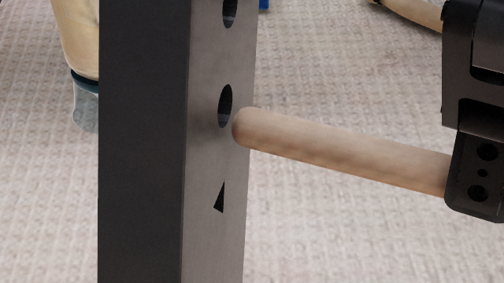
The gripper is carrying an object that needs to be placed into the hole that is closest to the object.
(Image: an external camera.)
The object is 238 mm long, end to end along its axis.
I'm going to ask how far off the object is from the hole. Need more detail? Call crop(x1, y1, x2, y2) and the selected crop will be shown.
crop(200, 10, 390, 200)
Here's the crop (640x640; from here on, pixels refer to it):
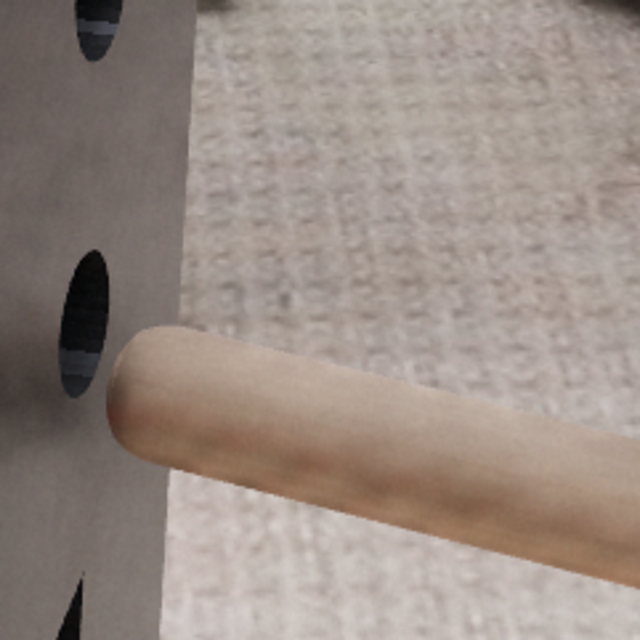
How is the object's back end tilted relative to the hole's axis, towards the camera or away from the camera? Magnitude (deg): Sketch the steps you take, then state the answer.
Leading end at (121, 383)
30 mm back along its center line: (380, 447)
If it were straight, that would be at (391, 423)
The difference has a component of 5.0 px towards the camera
At about 1.97 px/mm, that's 5.0 / 1.97 = 2.5 mm
Its back end leans asin(2.5 / 30) = 5° that way, so its leading end points away from the camera
=> towards, 5°
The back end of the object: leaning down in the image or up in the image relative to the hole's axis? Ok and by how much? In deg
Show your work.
Leading end at (121, 383)
30 mm back along its center line: (380, 447)
If it were straight, that would be at (391, 423)
The difference has a component of 24.7 px down in the image
At about 9.51 px/mm, that's 24.7 / 9.51 = 2.6 mm
Its back end leans asin(2.6 / 30) = 5° that way, so its leading end points up in the image
=> down, 5°
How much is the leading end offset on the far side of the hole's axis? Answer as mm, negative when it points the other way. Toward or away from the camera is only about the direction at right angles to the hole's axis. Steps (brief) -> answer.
Leading end at (121, 383), hole at (84, 324)
Gap along the axis ≈ 3.1 mm
Pushed straight in, it lands at (94, 379)
Its miss has a component of 18.0 px away from the camera
Scale that way ≈ 2.78 px/mm
Offset = 18.0 / 2.78 = 6.5 mm
=> 6.5
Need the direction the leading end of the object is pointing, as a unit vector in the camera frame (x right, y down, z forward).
[-0.91, -0.23, 0.35]
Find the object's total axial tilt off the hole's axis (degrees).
7°
